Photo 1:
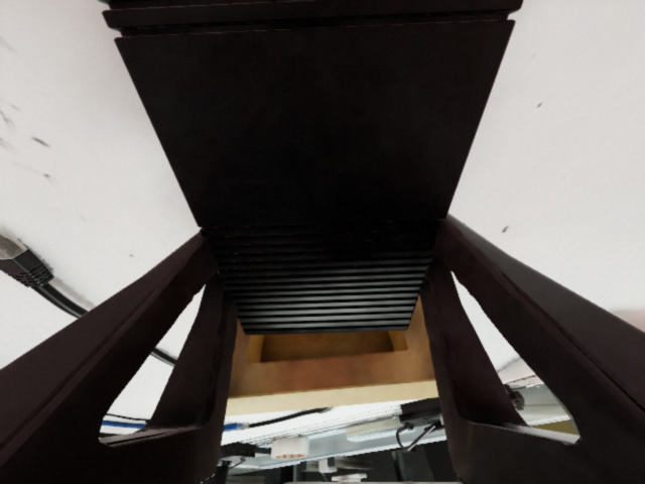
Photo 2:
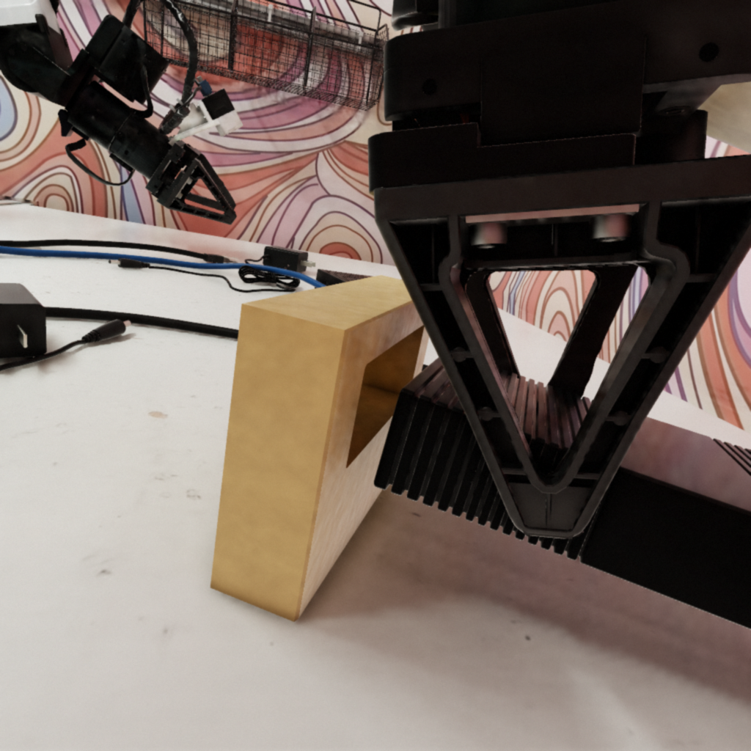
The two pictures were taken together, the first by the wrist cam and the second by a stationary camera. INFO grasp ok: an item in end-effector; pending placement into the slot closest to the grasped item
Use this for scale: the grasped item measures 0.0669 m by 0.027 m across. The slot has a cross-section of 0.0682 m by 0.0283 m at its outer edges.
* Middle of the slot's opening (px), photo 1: x=325, y=325
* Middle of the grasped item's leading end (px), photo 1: x=325, y=306
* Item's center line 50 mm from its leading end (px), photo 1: x=321, y=208
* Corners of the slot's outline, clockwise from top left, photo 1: x=256, y=304, x=389, y=294, x=409, y=350, x=245, y=364
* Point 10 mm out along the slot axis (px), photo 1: x=324, y=313
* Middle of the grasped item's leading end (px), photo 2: x=413, y=405
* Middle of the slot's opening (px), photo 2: x=392, y=384
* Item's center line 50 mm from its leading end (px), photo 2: x=579, y=463
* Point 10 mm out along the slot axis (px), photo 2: x=423, y=393
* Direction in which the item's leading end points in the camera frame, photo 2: [-0.92, -0.31, 0.23]
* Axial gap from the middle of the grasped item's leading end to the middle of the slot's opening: 0.0080 m
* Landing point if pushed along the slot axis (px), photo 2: x=388, y=398
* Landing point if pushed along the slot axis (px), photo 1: x=325, y=316

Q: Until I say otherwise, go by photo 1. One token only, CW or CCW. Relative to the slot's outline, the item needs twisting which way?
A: CCW

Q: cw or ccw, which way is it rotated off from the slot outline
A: cw

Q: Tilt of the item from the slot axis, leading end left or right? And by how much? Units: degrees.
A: Left, 0.5°

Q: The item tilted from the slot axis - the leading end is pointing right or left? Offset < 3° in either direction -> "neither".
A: neither

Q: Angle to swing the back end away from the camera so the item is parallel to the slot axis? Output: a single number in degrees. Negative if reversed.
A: -3.3

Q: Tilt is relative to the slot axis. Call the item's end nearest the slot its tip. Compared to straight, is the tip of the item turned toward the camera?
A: Yes

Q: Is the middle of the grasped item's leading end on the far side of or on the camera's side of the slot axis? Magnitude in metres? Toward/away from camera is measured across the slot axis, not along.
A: Far side, 0.0045 m

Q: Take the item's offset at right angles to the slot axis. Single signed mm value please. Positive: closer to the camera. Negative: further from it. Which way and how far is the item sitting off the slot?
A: -4.5

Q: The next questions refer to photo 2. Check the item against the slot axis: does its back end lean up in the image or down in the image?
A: Down

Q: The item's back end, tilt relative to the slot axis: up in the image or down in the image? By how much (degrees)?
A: Down, 3.3°

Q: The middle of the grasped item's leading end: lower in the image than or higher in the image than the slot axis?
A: Lower

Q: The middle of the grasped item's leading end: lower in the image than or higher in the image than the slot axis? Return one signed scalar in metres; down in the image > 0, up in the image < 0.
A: 0.0044
